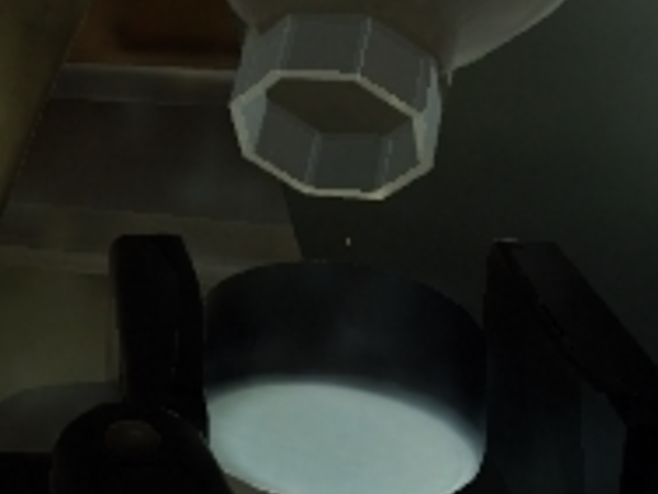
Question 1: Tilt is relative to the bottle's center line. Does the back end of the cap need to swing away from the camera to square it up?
No
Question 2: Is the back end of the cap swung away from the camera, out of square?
Yes
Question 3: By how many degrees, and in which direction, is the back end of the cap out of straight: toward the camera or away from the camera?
3°, away from the camera
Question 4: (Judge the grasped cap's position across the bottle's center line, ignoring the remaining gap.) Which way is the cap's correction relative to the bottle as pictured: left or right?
Left
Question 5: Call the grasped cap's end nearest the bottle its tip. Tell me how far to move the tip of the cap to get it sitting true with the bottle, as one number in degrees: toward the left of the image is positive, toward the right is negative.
-4°
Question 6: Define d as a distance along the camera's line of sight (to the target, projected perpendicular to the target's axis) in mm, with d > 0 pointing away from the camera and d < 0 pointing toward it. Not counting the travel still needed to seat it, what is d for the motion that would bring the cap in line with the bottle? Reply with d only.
2
